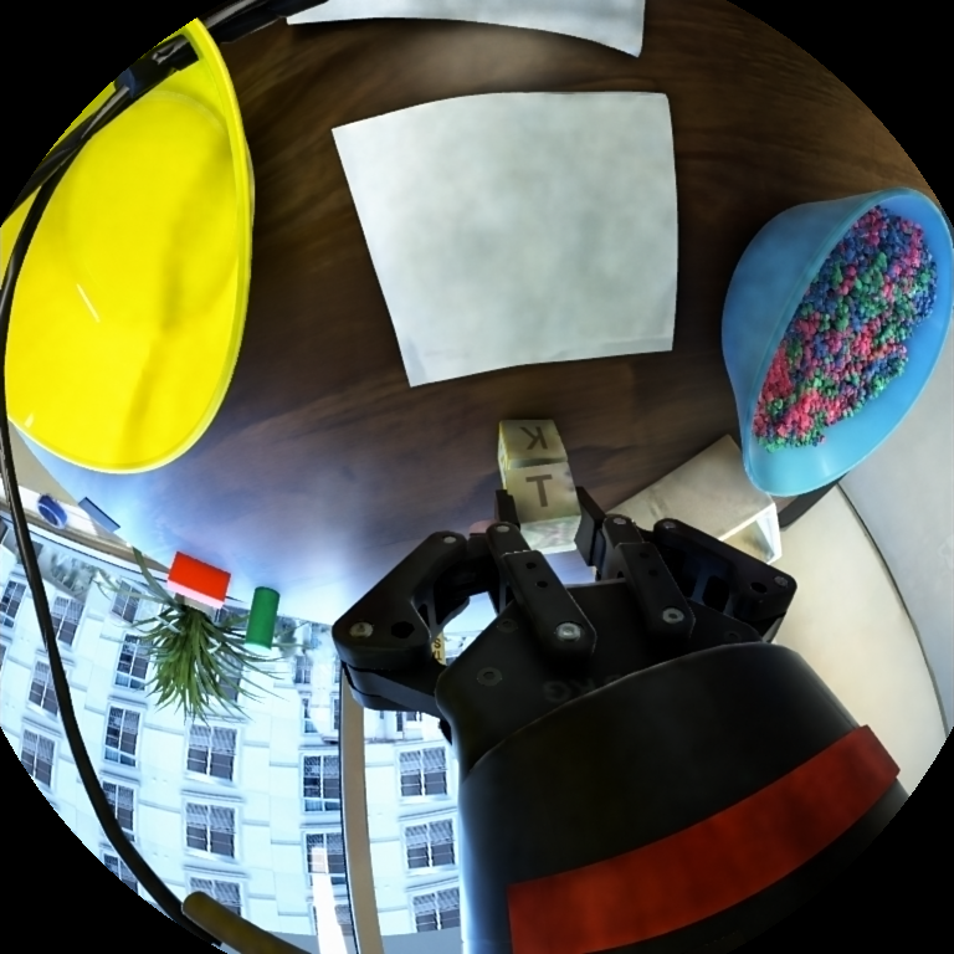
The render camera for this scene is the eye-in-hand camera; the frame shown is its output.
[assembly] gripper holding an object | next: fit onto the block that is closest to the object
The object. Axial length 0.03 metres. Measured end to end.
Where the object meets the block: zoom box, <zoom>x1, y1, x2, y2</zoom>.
<zoom>480, 400, 630, 550</zoom>
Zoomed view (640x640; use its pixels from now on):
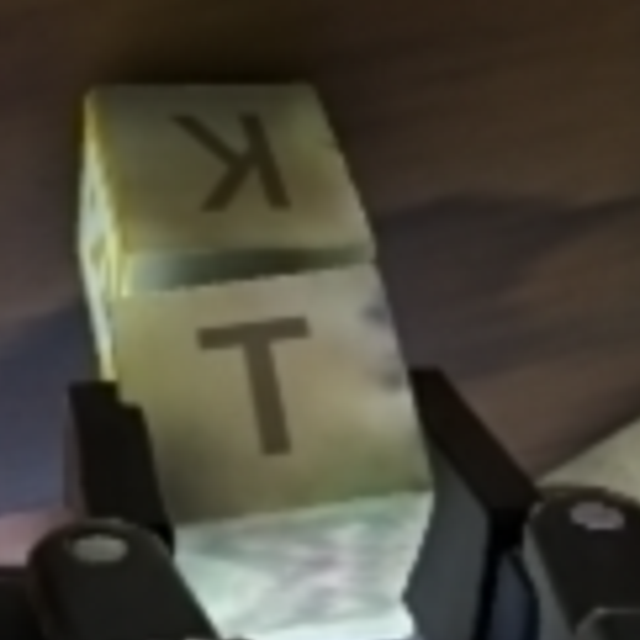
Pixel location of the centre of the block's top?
(239, 334)
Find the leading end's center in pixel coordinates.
(244, 364)
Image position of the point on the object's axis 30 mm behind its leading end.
(285, 586)
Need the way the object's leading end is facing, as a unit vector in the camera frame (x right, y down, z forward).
[-0.04, -0.75, 0.66]
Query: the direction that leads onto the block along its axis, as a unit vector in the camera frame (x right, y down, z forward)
[-0.09, -0.74, 0.66]
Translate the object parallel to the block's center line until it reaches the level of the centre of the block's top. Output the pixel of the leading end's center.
(235, 327)
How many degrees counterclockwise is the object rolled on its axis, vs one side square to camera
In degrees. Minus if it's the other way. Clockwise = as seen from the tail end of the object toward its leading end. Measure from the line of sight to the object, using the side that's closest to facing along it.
-6
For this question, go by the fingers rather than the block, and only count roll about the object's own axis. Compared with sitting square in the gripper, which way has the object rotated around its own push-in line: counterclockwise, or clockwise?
It has rotated counterclockwise, by 8 degrees.
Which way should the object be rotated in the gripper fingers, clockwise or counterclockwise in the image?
Clockwise
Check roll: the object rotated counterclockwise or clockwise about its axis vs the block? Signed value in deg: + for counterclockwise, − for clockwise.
+9
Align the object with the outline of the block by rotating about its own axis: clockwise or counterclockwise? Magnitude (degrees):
Clockwise, 9°
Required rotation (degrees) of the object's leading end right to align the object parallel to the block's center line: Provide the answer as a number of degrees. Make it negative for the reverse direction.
-3
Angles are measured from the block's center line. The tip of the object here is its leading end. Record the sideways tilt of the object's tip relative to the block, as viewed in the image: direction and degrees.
Right, 3°
